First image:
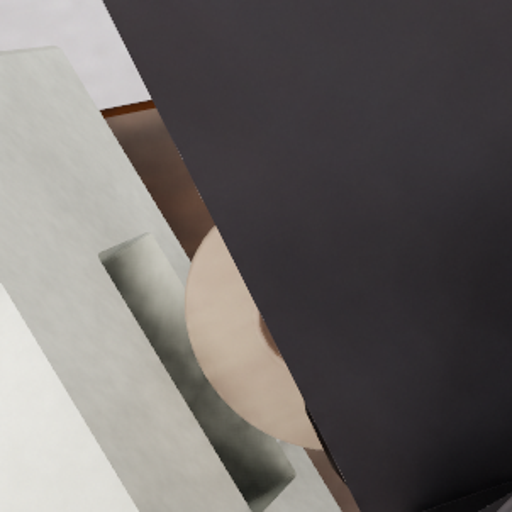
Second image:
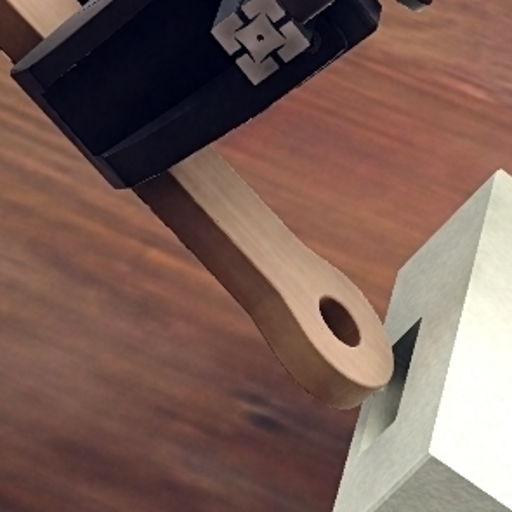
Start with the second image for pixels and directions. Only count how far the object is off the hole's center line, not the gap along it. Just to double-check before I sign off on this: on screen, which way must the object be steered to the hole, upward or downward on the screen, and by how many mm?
Upward, 1.5 mm

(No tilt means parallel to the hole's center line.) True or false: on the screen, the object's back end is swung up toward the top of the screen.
True

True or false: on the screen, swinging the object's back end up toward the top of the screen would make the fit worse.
True

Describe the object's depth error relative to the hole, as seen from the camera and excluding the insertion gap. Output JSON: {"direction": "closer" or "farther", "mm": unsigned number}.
{"direction": "farther", "mm": 0.8}

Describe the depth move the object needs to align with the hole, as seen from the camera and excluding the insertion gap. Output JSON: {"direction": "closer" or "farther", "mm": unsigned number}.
{"direction": "closer", "mm": 0.8}

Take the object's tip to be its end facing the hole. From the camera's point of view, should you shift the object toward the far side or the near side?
The near side
